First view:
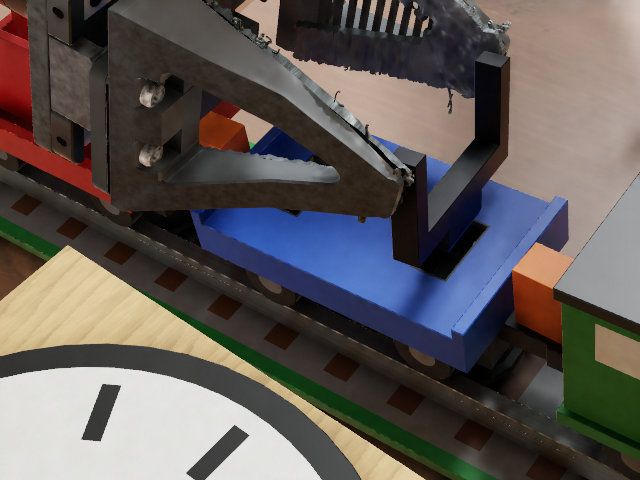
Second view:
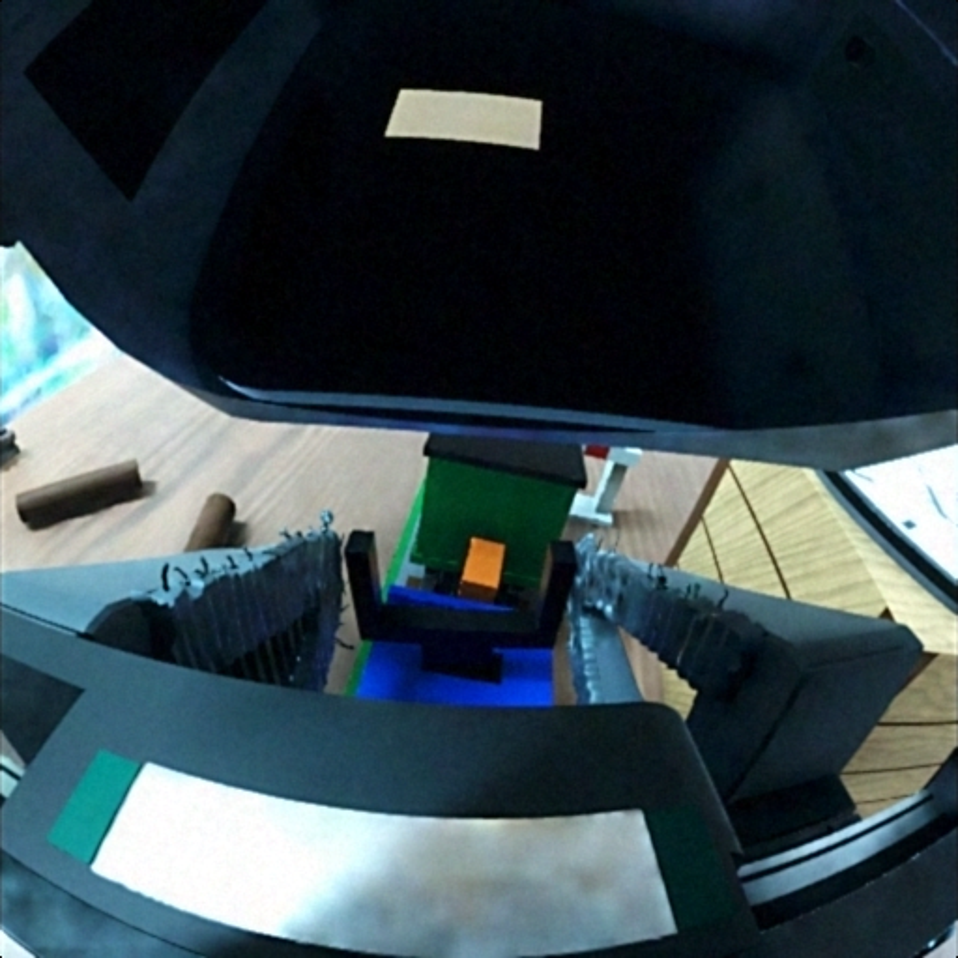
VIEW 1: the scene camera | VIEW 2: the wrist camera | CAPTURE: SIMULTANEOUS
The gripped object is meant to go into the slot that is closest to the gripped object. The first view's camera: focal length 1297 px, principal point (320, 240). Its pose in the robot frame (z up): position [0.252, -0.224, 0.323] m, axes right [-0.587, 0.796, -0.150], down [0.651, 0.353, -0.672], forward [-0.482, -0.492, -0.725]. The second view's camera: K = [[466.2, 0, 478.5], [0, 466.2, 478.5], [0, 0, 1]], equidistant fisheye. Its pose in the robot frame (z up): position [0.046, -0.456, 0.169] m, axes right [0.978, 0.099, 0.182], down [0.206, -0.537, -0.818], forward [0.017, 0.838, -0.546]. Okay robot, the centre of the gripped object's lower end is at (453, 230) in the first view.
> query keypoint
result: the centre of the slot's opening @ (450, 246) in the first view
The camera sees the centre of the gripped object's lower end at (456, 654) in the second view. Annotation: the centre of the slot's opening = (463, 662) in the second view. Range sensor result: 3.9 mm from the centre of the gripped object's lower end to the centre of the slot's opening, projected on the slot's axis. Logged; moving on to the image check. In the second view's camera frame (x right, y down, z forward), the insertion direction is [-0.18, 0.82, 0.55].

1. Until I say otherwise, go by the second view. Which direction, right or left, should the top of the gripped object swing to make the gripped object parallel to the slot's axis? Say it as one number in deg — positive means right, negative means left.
7
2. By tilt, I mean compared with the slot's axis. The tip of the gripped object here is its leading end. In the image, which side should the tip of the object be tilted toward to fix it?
Left
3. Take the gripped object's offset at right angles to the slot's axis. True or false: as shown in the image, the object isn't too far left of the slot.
False
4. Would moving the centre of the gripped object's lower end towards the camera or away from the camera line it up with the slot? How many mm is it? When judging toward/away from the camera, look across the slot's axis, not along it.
0.6 mm away
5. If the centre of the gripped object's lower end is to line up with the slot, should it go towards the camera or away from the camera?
away
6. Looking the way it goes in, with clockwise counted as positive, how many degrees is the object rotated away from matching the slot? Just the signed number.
-5
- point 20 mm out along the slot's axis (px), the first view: (444, 196)
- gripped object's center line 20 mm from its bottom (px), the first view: (452, 174)
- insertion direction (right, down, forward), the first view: [0.15, 0.67, 0.73]
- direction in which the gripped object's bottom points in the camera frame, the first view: [0.08, 0.75, 0.66]
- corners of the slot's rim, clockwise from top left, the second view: (430, 642), (499, 655), (497, 681), (425, 667)
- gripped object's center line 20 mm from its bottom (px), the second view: (458, 611)
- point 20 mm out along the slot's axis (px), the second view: (475, 622)
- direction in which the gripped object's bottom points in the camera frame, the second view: [-0.06, 0.84, 0.55]
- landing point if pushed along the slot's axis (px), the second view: (454, 661)
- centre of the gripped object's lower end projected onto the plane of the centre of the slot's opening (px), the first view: (454, 239)
